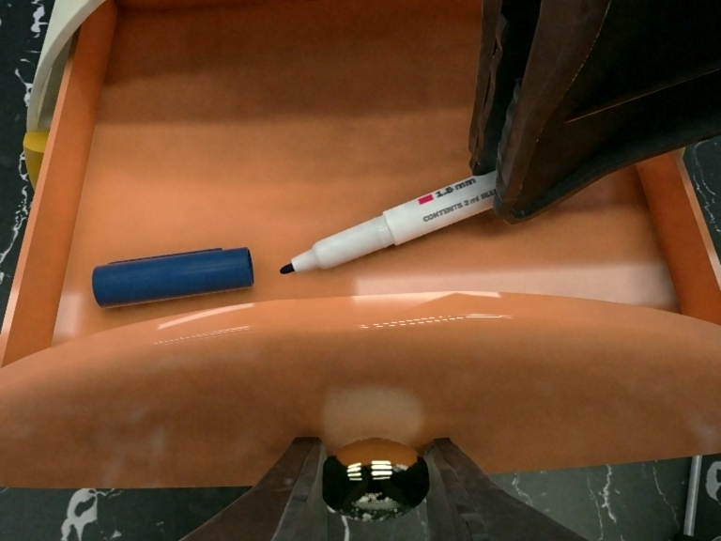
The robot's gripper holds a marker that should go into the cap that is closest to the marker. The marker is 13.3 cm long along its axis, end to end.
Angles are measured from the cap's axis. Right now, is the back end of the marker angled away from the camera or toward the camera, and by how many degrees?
Toward the camera, 7 degrees

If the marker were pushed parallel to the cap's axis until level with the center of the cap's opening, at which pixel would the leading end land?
(253,275)

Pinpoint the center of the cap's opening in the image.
(250,266)

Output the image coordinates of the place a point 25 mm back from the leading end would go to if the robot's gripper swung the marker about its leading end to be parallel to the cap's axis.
(369,260)

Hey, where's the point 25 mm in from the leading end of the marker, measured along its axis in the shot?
(363,239)

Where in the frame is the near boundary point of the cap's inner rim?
(248,267)

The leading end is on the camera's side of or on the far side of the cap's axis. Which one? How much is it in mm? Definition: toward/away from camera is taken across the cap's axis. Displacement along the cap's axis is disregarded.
Unclear from this view: probably between 3.0 mm to the camera's side and 8.0 mm to the far side. A closer look or another angle would help.

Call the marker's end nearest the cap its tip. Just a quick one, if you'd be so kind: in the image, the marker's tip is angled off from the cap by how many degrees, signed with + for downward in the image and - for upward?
+14°

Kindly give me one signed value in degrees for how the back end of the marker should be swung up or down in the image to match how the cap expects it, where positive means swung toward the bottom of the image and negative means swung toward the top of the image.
+14°

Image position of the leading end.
(279,272)
